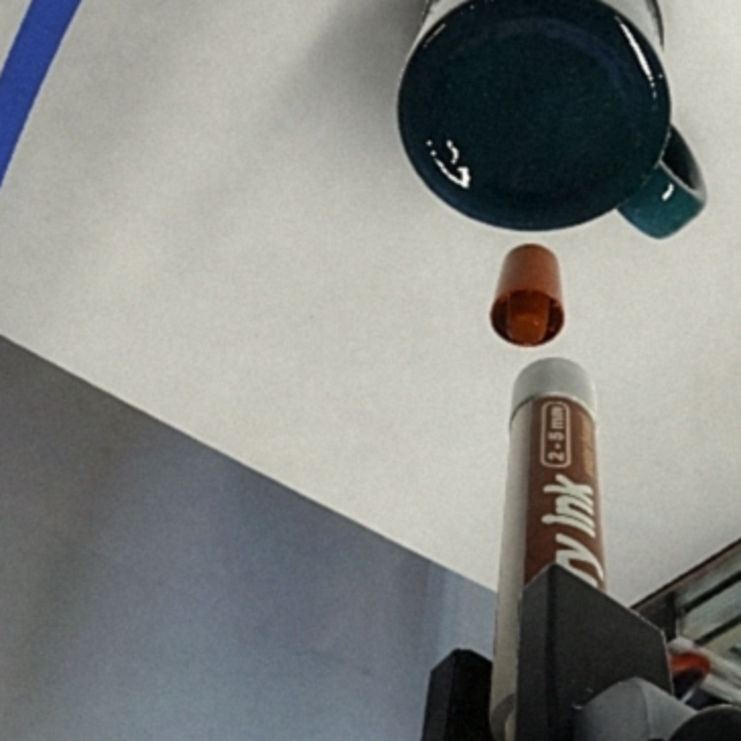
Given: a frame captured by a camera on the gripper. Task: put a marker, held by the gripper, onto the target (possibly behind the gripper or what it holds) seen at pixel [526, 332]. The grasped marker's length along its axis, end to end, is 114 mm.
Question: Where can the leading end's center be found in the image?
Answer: (553, 393)
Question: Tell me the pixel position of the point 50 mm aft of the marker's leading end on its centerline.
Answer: (552, 534)
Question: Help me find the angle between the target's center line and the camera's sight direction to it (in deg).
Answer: 37°
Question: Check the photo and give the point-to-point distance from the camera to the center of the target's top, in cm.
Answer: 21.1 cm
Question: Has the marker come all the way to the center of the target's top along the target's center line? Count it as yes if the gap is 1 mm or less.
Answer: no
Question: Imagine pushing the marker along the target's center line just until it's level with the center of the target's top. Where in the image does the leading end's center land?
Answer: (555, 332)
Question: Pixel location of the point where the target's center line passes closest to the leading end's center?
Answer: (522, 393)
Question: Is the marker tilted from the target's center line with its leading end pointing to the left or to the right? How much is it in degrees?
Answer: 0°
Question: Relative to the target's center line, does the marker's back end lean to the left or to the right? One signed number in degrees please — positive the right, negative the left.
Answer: 0
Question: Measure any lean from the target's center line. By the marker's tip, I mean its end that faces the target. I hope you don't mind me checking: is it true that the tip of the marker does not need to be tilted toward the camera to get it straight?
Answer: No
